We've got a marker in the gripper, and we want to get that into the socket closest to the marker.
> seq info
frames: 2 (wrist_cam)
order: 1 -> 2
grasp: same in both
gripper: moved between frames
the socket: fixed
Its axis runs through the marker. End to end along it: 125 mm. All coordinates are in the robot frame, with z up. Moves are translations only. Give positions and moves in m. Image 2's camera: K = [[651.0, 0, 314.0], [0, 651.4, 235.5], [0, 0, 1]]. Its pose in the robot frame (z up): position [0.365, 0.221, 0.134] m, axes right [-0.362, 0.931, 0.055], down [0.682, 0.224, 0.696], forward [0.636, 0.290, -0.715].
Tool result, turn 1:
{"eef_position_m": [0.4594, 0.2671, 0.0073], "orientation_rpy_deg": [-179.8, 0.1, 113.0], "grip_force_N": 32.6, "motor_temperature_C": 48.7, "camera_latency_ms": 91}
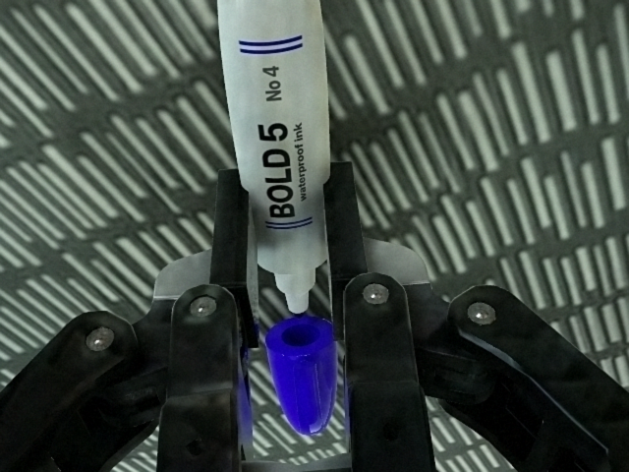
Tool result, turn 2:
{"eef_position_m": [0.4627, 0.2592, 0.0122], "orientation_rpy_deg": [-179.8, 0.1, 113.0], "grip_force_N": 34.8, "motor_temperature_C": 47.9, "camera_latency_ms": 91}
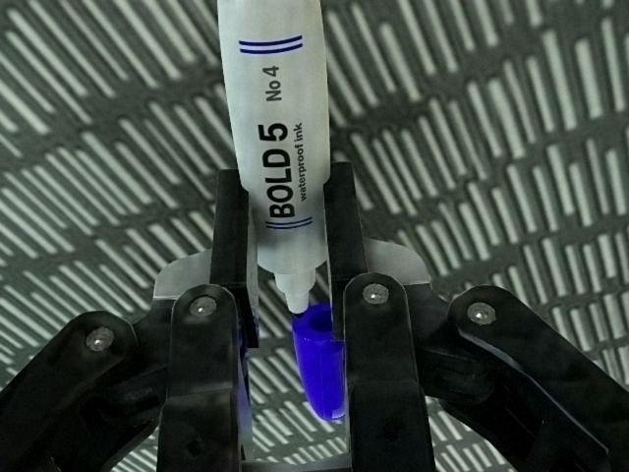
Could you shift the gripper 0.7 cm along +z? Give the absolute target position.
[0.4627, 0.2592, 0.0192]
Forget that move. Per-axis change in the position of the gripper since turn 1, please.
[0.0033, -0.0079, 0.0049]
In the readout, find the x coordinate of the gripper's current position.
0.4627 m
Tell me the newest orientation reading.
[-179.8, 0.1, 113.0]
